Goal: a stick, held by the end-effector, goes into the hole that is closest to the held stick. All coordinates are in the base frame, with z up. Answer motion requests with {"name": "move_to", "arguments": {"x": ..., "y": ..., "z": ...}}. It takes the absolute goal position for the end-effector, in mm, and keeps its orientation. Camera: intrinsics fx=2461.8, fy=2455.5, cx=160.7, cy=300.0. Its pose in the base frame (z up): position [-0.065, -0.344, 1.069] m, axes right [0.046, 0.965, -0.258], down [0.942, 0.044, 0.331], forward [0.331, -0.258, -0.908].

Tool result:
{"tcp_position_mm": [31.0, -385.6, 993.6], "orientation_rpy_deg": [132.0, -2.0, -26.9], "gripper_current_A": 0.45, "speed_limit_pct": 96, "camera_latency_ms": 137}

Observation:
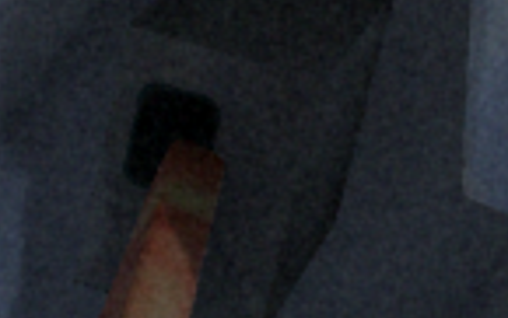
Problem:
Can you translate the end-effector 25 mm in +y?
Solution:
{"name": "move_to", "arguments": {"x": 31.0, "y": -360.6, "z": 993.6}}
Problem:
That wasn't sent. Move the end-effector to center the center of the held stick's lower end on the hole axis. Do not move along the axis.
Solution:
{"name": "move_to", "arguments": {"x": 29.5, "y": -389.0, "z": 993.6}}
